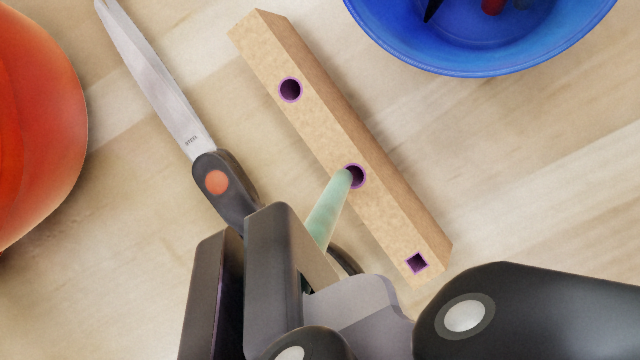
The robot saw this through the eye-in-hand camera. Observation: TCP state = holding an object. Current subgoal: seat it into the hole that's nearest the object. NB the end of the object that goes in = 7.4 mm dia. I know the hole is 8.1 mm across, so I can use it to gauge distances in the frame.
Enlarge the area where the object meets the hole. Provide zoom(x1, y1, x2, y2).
zoom(280, 130, 380, 230)
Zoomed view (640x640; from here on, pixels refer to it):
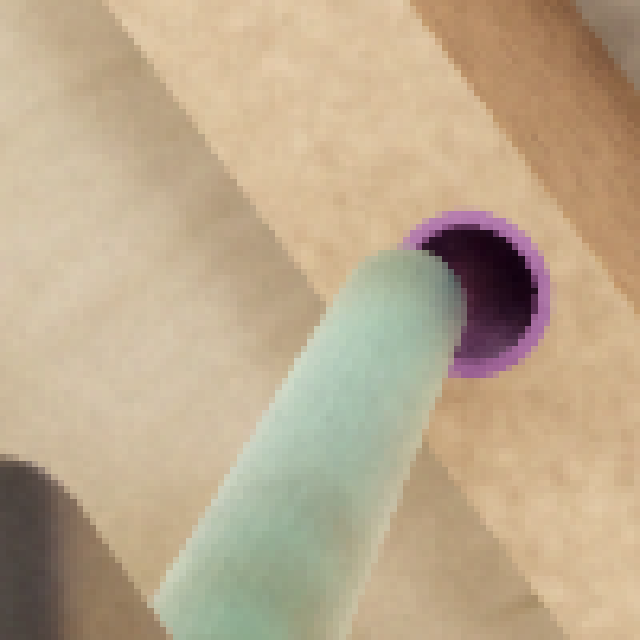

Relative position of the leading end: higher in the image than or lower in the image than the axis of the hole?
lower

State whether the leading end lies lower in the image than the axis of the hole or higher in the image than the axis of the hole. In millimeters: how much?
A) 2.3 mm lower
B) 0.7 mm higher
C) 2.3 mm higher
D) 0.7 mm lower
D

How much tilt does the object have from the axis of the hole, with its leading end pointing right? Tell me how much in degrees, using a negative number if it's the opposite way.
-8

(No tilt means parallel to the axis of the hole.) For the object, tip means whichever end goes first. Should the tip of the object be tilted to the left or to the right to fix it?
The tip should be tilted to the right.
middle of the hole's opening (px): [468, 293]
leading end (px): [404, 305]
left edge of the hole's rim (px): [400, 291]
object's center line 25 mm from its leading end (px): [369, 375]
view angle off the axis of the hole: 14 deg
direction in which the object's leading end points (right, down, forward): [0.11, -0.15, 0.98]

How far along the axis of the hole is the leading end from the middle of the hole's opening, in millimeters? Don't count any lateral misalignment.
Hard to tell from nearly end-on: probably 0 to 20 mm. A look from the side would help.
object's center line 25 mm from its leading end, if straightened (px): [300, 375]
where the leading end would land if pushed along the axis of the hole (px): [408, 303]
